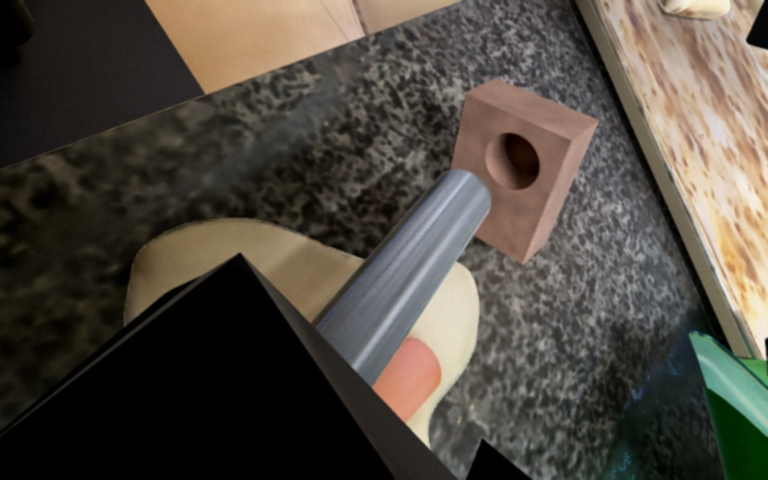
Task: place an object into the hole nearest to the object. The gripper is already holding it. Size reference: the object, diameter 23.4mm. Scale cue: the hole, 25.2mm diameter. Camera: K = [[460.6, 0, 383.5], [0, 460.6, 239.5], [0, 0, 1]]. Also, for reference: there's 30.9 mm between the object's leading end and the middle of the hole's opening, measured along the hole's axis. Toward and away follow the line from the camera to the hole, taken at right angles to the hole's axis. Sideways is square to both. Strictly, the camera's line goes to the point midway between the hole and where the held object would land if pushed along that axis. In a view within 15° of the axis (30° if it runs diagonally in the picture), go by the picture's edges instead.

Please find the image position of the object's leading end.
[462, 195]
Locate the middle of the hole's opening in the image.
[511, 162]
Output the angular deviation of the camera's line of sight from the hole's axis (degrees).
37
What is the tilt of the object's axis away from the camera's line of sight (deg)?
39
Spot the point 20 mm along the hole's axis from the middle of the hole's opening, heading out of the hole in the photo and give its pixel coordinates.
[484, 180]
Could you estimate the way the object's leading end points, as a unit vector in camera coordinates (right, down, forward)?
[0.50, -0.57, 0.66]
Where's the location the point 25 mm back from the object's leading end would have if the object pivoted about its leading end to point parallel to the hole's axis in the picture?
[421, 224]
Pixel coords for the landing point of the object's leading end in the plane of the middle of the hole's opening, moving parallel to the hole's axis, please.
[505, 166]
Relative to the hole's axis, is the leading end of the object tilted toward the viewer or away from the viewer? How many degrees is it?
7° away
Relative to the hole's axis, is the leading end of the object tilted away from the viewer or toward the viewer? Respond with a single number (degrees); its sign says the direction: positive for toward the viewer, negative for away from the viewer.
-7
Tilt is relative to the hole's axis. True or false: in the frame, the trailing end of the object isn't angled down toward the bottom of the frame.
False
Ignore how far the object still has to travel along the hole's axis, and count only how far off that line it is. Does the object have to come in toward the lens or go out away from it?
in
